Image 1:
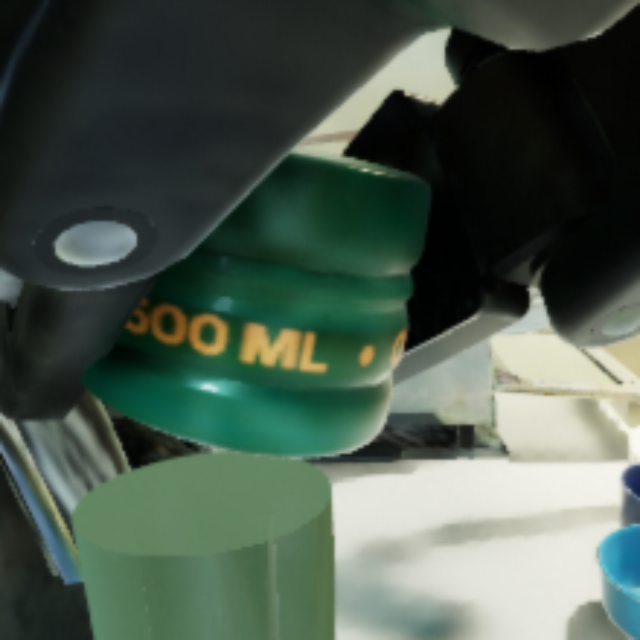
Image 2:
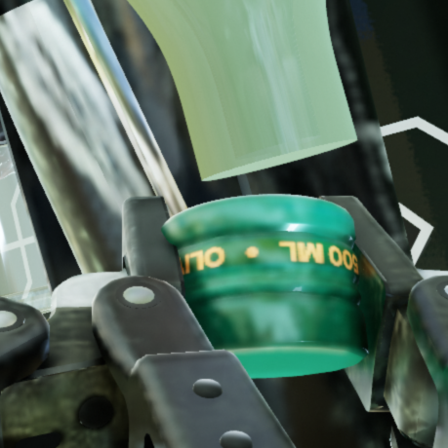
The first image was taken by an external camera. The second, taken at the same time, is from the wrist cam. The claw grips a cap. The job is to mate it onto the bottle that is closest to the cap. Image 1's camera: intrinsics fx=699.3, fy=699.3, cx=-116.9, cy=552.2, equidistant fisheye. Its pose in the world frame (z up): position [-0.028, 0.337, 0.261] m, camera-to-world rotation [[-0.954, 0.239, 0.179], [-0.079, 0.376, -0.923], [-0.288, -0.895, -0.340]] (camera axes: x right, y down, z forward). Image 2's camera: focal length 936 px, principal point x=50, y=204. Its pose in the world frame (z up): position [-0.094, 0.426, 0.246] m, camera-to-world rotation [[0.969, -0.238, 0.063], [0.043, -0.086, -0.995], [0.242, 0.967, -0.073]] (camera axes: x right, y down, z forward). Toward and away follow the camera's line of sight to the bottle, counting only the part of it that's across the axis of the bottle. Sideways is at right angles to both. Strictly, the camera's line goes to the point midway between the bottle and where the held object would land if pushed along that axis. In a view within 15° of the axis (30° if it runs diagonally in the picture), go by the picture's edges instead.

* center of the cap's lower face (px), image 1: x=227, y=385
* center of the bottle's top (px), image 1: x=200, y=495
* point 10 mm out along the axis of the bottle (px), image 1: x=183, y=391
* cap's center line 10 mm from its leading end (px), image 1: x=241, y=284
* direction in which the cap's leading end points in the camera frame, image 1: [0.06, 0.81, 0.59]
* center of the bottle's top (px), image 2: x=278, y=160
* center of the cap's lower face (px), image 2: x=254, y=223
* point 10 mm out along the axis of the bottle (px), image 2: x=294, y=220
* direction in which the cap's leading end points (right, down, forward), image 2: [-0.01, -0.94, 0.33]
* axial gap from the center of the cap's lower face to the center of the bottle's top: 8.9 mm
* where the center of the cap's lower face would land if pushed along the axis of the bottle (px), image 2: x=240, y=171
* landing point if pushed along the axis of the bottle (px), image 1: x=239, y=472
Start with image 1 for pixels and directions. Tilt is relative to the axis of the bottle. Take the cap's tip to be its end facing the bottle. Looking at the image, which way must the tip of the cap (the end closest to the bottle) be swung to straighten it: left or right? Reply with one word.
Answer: right
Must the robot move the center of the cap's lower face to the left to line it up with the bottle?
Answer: yes
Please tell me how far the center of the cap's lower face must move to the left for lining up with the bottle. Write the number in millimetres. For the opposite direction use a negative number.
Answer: 4.2
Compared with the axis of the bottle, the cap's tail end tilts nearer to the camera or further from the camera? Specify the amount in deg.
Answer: 9 degrees nearer
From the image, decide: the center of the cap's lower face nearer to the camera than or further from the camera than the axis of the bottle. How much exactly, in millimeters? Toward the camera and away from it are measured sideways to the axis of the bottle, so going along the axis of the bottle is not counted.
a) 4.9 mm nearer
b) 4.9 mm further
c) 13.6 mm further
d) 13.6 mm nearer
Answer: b
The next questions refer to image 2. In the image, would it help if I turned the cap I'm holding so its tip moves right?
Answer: No
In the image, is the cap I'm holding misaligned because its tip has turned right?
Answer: Yes
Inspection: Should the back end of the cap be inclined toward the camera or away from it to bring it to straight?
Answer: The back end should be inclined 18° away from the camera.
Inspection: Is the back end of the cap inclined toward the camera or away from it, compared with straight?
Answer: The back end is inclined 18° toward the camera.
